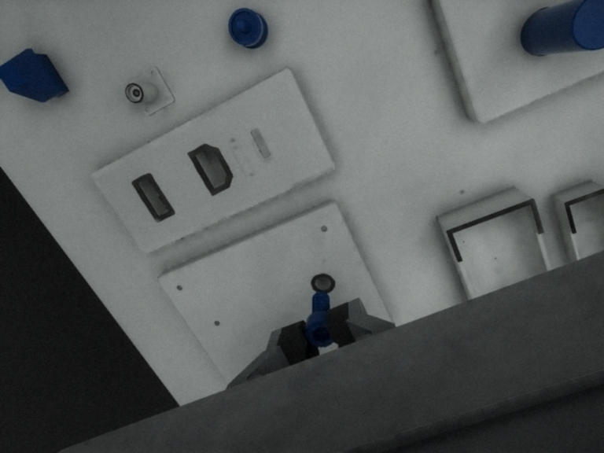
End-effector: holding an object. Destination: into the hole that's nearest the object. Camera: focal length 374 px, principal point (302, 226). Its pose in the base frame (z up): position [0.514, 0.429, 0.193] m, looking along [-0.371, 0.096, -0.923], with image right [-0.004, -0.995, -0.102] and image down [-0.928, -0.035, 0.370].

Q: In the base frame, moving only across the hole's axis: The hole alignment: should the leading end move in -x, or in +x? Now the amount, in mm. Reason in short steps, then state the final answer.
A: Move right ≈ 0.4 mm, along [-0.07, -1.00, 0.00]
Move away from the camera ≈ 4.9 mm, along [-1.00, 0.07, 0.00]
x: 0.4 × -0.07 + 4.9 × -1.0 = -4.9 mm
So: -x, 4.9 mm
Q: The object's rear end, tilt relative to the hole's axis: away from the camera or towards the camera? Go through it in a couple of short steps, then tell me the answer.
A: If it were straight, the object would be seen about 33° from end-on
It's seen about 31° from end-on
Its rear end leans 33 - 31 = 2° towards the camera, so its leading end points away from the camera
So: Towards
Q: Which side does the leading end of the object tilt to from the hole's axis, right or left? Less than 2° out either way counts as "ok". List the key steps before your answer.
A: Leading end at (320, 298)
20 mm back along its center line: (320, 322)
If it were straight, that would be at (318, 323)
The difference has a component of 2.5 px right
At about 2.32 px/mm, that's 2.5 / 2.32 = 1.1 mm
Its rear end leans asin(1.1 / 20) = 3° that way, so its leading end points left
So: Left
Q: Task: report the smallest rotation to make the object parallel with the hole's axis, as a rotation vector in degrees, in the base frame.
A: [-3, -2, 0]
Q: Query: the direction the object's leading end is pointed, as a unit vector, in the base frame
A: [-0.04, 0.06, -1.00]
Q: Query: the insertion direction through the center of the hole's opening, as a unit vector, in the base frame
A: [0.00, 0.00, -1.00]
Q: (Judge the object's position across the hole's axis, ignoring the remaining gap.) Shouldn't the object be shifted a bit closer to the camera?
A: No
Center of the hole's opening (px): (322, 283)
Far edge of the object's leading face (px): (320, 306)
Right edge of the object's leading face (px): (329, 299)
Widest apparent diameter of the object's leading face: 17 px
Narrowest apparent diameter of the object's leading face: 15 px
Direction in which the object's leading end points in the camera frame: [0.05, -0.34, 0.94]
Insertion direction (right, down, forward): [0.10, -0.37, 0.92]
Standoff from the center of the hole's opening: 22.1 mm
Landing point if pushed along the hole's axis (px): (323, 276)
